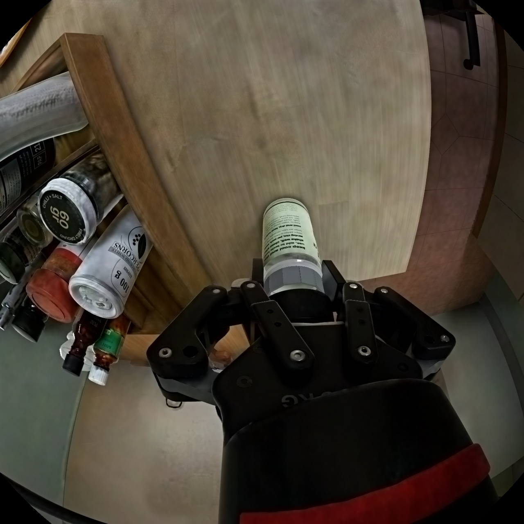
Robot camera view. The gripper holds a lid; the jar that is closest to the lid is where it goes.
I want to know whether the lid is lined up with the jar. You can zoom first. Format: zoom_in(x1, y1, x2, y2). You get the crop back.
zoom_in(230, 240, 370, 380)
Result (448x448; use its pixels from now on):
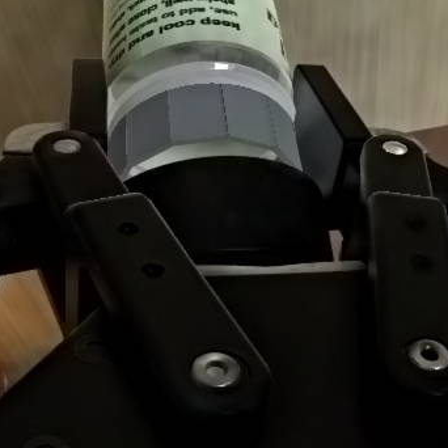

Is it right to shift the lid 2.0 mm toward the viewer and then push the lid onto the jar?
Not yet. That move goes the wrong way. Swing the lid's back end 6° toward the viewer, pivoting on its leading end. Move the lid 2.0 mm away from the viewer. Then push it straight on.

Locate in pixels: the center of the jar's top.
(207, 200)

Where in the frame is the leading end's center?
(208, 219)

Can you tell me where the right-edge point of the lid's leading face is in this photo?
(323, 205)

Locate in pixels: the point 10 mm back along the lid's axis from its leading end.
(212, 262)

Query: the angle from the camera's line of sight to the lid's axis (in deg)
62

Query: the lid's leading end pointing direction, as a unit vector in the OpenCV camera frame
[-0.01, -0.76, 0.65]

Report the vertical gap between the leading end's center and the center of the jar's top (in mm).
6.4

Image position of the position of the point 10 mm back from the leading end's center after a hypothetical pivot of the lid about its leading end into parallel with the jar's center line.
(212, 260)

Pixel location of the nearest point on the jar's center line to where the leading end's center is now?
(210, 224)

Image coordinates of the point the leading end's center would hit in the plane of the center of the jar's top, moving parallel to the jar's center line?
(205, 194)
